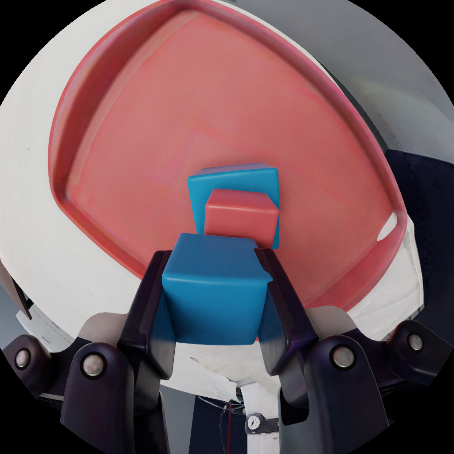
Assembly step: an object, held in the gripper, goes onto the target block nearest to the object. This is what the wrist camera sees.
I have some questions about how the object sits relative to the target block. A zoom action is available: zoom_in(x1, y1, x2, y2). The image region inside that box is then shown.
zoom_in(130, 170, 330, 370)
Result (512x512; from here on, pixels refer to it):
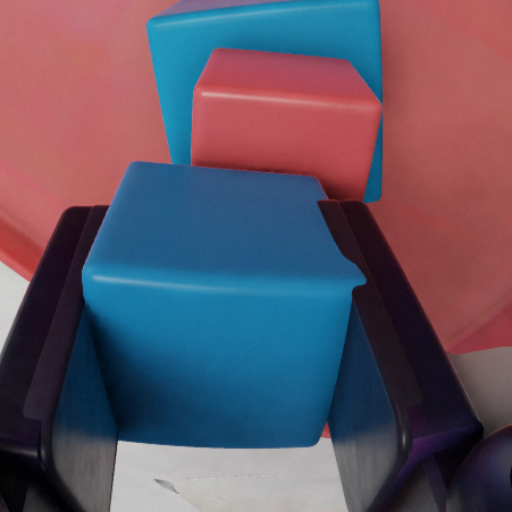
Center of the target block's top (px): (280, 181)
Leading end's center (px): (216, 247)
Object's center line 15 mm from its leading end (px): (217, 306)
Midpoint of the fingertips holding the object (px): (216, 262)
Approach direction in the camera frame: [0.03, -0.41, 0.91]
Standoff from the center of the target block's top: 5 mm
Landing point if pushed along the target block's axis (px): (218, 232)
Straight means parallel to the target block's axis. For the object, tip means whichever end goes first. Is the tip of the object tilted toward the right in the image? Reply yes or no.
no
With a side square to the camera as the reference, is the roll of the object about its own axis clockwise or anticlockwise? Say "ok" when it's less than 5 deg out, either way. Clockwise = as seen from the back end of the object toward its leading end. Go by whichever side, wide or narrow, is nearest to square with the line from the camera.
Clockwise
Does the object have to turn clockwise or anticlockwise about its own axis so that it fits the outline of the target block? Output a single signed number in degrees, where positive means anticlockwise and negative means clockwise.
+2
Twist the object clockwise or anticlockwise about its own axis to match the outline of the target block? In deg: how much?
Anticlockwise, 2 deg
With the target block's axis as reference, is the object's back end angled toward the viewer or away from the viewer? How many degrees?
Toward, 5 deg
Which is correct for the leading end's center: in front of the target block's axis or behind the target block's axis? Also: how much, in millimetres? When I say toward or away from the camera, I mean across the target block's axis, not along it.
Behind, 11 mm
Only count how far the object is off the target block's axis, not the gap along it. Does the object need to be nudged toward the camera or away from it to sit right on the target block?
Toward it
